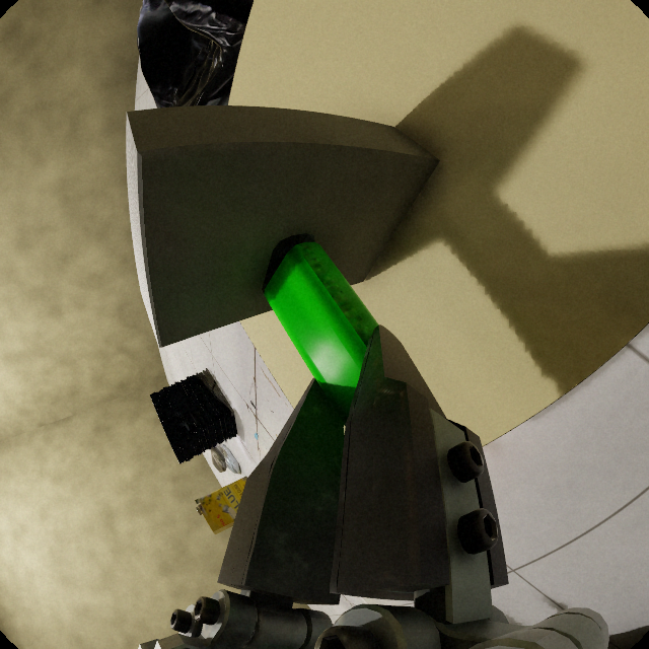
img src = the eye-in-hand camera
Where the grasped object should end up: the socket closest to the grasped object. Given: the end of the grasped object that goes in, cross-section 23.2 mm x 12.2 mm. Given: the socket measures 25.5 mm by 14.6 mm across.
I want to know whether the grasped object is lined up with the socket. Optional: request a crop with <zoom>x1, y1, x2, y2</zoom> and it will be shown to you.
<zoom>180, 200, 400, 420</zoom>
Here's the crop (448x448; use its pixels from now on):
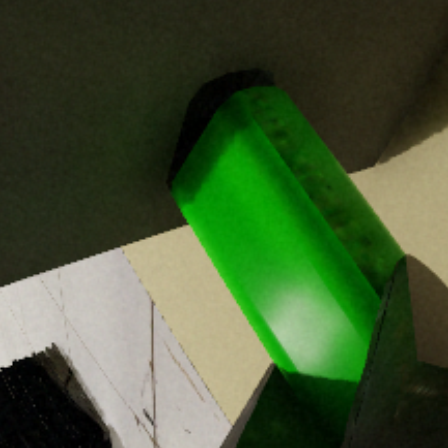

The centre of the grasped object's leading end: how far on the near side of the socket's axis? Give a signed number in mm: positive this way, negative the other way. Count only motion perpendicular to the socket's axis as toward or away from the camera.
2.2

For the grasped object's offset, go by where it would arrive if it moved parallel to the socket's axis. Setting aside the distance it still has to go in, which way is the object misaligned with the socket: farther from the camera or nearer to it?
Nearer

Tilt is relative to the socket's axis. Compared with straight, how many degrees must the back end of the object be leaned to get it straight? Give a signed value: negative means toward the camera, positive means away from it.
-3°

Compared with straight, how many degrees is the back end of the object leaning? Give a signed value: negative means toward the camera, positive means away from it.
+3°

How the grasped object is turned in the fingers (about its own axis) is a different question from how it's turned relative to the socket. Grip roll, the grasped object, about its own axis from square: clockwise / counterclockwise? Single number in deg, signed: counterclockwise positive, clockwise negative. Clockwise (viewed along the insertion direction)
11

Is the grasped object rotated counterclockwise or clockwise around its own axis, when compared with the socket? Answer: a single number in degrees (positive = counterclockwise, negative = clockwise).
-13

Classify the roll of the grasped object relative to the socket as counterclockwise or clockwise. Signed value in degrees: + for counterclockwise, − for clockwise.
-13
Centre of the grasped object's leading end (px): [225, 143]
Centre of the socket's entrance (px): [219, 134]
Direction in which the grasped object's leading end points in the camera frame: [-0.54, -0.80, 0.28]
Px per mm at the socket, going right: 6.7
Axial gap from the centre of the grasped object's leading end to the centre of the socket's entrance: 3.3 mm
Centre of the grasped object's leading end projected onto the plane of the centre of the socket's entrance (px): [214, 128]
